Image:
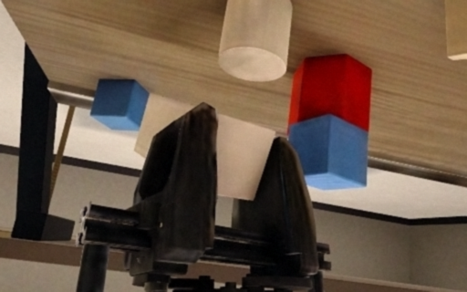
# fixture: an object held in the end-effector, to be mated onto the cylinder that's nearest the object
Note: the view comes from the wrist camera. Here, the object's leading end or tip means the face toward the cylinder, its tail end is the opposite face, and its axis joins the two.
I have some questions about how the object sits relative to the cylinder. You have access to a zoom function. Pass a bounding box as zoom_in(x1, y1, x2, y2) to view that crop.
zoom_in(110, 0, 360, 250)
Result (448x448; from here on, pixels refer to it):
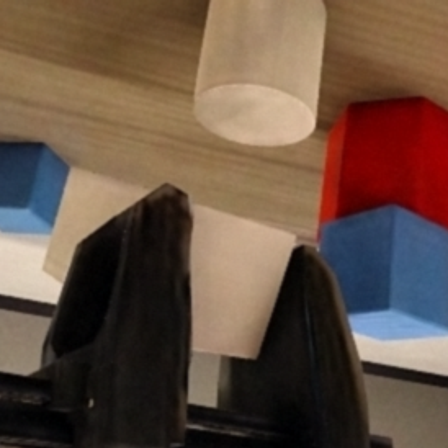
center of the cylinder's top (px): [253, 119]
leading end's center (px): [173, 196]
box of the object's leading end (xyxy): [70, 165, 298, 235]
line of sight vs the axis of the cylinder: 62.1°
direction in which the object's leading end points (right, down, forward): [0.30, -0.95, -0.06]
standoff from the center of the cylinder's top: 19.2 mm
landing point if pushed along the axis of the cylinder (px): [184, 125]
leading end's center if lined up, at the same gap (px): [244, 194]
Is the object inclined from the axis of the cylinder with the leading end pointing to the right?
yes
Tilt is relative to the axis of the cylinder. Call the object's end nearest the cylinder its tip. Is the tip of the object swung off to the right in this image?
Yes.
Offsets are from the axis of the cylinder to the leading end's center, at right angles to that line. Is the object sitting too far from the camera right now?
Yes
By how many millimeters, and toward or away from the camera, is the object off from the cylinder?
8.3 mm away from the camera.
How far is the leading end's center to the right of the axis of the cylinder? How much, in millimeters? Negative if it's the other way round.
-16.4
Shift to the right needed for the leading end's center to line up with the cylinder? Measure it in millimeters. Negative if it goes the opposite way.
+16.4
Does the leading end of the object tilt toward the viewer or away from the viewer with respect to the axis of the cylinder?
toward
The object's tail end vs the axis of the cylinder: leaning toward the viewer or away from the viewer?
away
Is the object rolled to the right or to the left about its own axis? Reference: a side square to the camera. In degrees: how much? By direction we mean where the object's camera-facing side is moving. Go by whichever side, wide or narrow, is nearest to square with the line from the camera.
31.3° right
